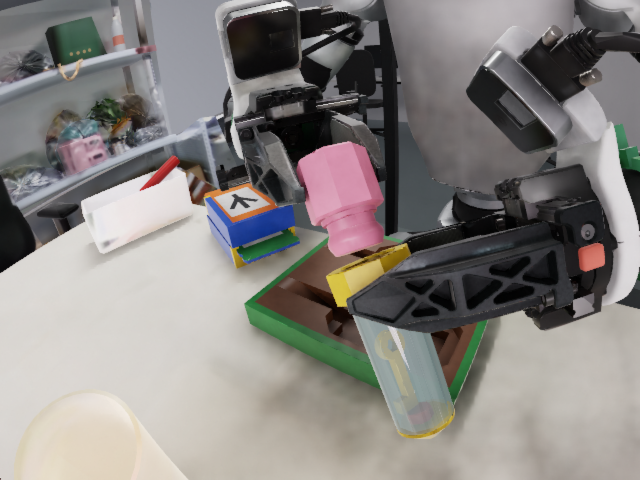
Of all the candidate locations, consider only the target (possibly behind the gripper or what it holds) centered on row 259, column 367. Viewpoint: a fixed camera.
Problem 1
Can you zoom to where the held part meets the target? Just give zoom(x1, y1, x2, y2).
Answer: zoom(270, 140, 460, 330)
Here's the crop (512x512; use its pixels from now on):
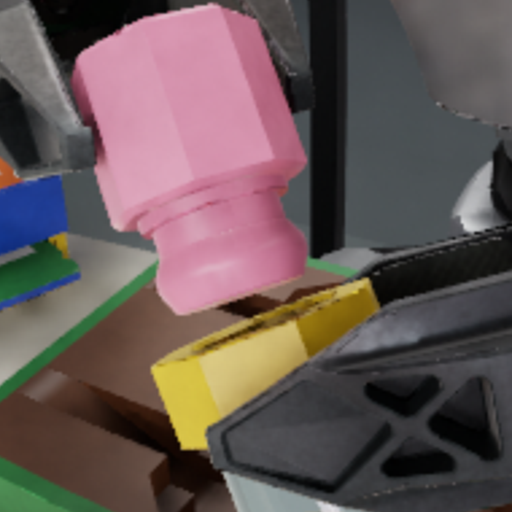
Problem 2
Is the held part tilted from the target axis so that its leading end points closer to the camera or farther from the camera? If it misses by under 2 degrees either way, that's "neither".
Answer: Closer
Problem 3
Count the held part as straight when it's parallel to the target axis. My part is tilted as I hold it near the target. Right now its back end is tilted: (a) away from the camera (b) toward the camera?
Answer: a
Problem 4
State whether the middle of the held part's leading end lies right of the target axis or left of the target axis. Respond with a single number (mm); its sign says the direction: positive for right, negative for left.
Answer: -1
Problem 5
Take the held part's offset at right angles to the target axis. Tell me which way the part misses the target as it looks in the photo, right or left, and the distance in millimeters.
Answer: Left, 1 millimeter
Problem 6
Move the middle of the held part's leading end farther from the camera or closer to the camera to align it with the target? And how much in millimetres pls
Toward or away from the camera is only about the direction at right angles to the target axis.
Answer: Can't tell exactly from this view: probably between 4 mm closer and 21 mm farther. I'd look again from closer, or from another side.
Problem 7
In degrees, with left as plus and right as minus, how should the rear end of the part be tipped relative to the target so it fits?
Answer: +4°
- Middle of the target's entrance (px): (262, 321)
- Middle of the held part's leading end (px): (241, 295)
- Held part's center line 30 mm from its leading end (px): (176, 96)
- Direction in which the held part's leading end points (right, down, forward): [0.30, 0.95, -0.10]
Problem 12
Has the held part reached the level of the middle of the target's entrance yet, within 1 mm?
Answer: No
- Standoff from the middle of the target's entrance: 5 mm
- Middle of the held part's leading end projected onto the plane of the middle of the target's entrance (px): (255, 332)
